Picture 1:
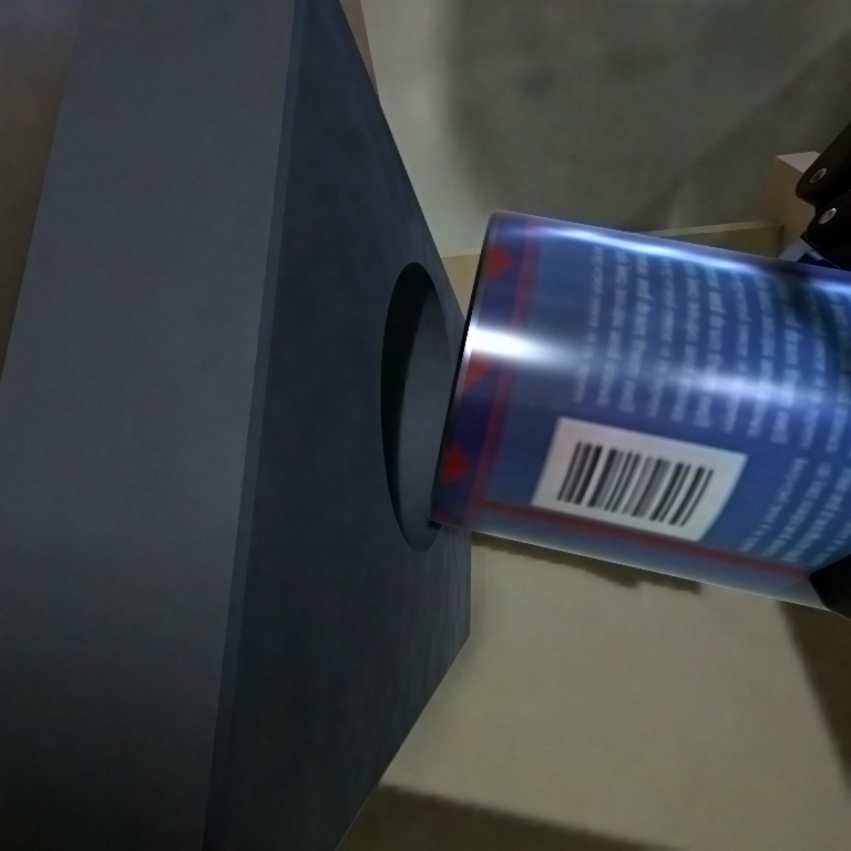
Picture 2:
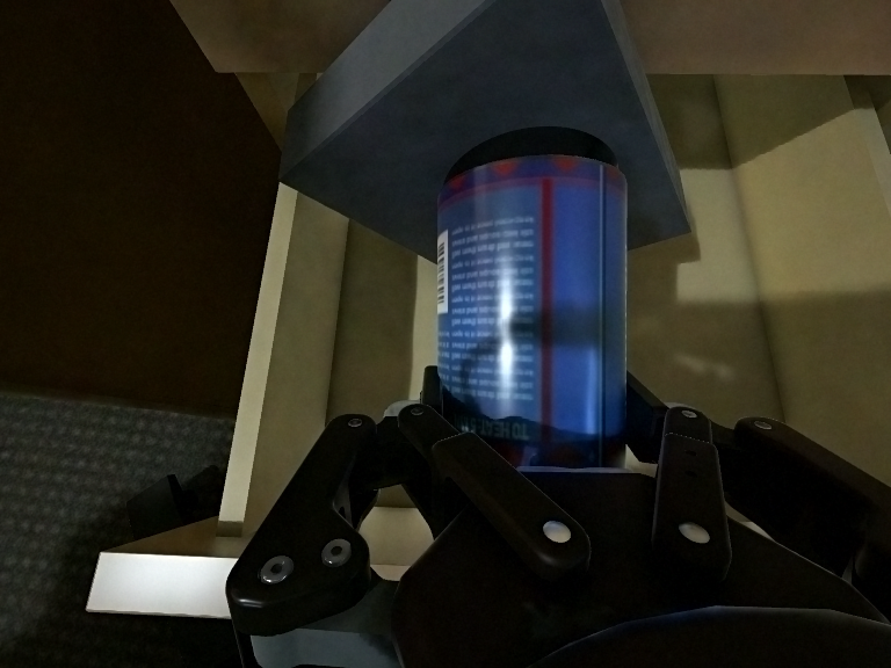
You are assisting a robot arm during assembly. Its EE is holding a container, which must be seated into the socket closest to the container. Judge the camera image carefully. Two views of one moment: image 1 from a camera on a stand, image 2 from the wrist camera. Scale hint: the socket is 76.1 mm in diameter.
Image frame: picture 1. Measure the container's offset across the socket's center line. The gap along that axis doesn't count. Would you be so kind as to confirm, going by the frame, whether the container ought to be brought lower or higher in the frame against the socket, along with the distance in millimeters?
Lower, 9 mm
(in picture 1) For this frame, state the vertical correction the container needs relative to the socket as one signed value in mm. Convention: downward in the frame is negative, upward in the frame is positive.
-9 mm
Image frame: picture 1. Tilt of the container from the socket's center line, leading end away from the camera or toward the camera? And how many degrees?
Toward, 9.4 degrees
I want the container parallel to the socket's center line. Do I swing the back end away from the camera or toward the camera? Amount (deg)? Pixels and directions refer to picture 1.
Toward, 9.4 degrees
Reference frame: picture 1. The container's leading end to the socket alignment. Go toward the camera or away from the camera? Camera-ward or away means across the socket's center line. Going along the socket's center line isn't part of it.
Away
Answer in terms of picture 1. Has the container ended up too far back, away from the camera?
No
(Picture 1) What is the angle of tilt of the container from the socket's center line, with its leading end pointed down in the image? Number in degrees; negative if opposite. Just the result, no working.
-13.4
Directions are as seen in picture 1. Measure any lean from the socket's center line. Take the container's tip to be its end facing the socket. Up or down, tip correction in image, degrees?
Down 13.4°
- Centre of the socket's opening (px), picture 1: (427, 409)
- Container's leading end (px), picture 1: (458, 371)
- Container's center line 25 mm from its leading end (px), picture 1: (560, 392)
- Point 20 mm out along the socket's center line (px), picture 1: (501, 407)
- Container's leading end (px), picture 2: (527, 195)
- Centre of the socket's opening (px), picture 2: (526, 194)
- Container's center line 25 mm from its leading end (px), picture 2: (527, 256)
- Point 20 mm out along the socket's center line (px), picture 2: (529, 233)
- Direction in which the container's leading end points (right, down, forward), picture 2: [0.00, -1.00, 0.00]
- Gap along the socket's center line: 11 mm
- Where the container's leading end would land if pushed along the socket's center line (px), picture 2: (526, 173)
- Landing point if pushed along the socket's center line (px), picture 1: (417, 373)
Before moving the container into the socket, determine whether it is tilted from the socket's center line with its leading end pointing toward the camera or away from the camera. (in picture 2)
Toward
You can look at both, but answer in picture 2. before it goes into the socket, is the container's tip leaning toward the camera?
yes
